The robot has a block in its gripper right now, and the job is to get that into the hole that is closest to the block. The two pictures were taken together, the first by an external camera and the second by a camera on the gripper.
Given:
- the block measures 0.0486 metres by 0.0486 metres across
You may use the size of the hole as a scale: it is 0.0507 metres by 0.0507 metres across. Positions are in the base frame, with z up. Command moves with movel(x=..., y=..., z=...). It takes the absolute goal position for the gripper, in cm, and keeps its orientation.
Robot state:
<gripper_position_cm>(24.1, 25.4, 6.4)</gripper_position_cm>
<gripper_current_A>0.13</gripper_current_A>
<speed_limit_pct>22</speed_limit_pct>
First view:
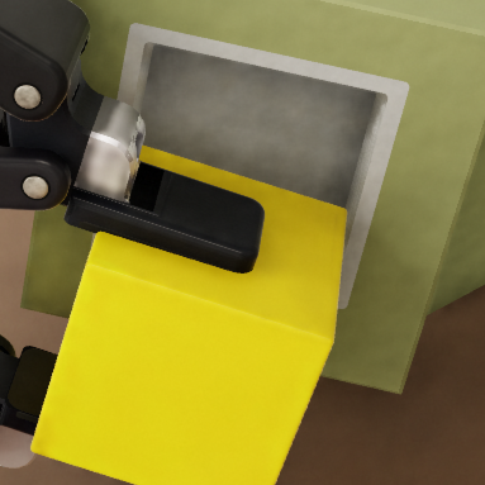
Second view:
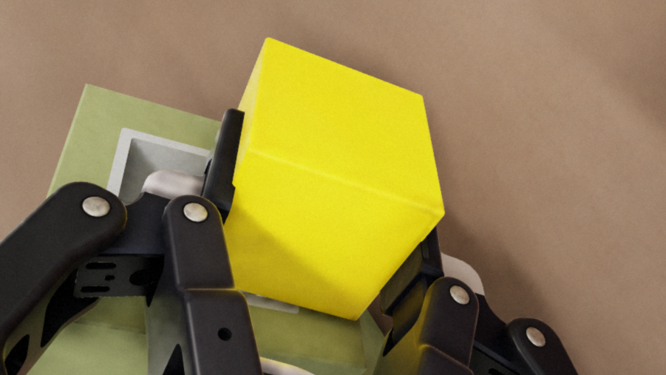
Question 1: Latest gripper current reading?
0.13 A

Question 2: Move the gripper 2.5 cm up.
movel(x=24.1, y=25.4, z=8.9)
